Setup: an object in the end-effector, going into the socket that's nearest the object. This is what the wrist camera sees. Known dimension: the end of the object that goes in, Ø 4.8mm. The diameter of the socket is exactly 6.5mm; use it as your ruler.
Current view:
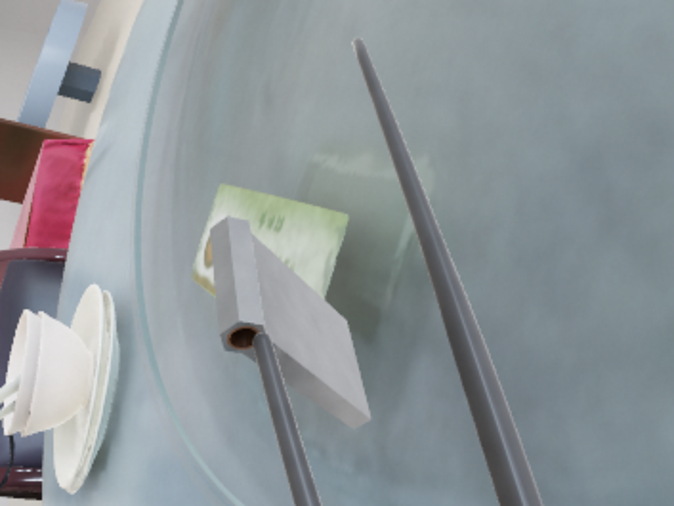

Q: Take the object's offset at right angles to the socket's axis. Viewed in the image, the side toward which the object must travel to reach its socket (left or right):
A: Left
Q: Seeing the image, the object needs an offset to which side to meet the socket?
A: The left
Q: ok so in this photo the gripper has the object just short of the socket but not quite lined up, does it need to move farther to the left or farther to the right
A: farther to the left
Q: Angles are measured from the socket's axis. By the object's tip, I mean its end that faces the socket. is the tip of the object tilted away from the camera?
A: yes
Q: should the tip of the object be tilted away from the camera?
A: no
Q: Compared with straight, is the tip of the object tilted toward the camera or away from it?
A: The tip is tilted 2° away from the camera.
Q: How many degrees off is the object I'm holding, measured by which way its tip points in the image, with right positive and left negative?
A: -5°
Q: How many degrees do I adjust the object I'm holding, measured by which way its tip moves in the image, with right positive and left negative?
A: 5°
